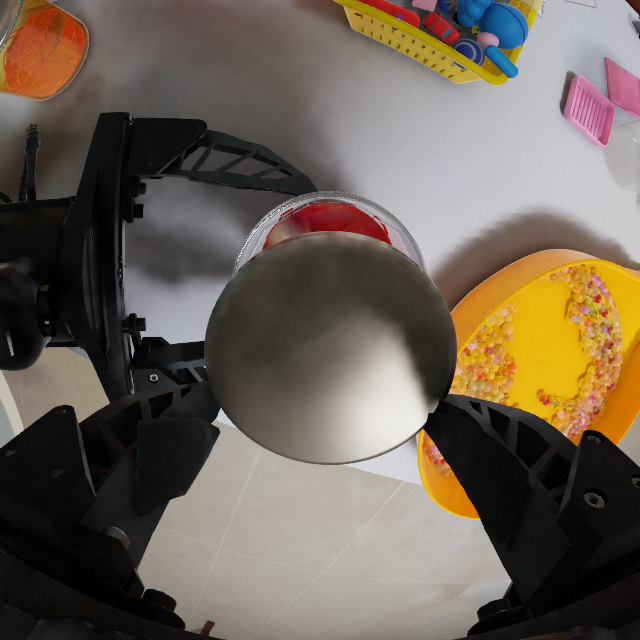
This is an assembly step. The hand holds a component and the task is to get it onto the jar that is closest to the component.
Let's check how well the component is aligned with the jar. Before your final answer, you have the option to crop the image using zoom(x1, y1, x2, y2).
zoom(120, 140, 510, 530)
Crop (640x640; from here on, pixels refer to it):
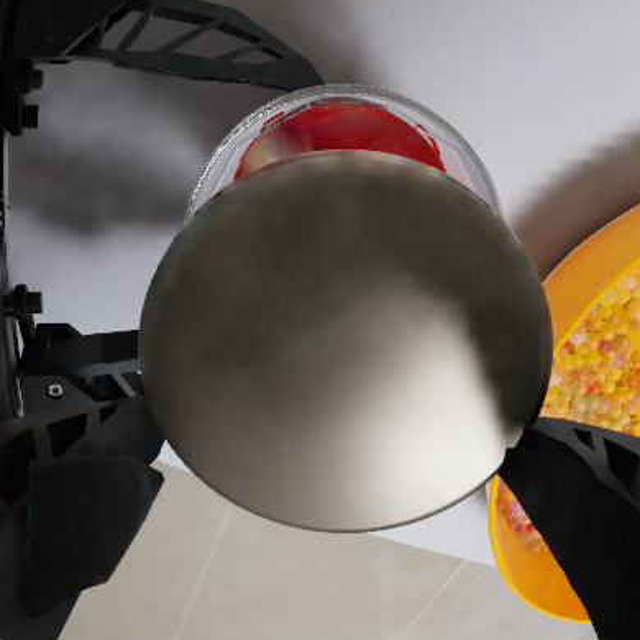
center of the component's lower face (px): (345, 358)
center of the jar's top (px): (345, 258)
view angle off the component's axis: 26 degrees
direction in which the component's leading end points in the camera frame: [0.03, -0.34, 0.94]
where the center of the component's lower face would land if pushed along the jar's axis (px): (343, 311)
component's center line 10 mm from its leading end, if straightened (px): (347, 381)
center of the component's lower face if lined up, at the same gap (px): (349, 294)

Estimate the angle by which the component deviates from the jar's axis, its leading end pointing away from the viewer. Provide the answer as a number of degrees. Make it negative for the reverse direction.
0

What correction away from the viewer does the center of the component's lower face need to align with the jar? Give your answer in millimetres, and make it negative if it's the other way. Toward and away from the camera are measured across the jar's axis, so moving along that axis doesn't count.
-14

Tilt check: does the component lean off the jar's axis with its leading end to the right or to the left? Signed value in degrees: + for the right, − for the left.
+1

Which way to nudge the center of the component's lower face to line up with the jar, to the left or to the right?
right

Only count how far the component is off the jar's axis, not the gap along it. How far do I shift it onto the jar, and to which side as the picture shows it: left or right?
2 mm to the right
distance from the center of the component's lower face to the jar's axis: 14 mm
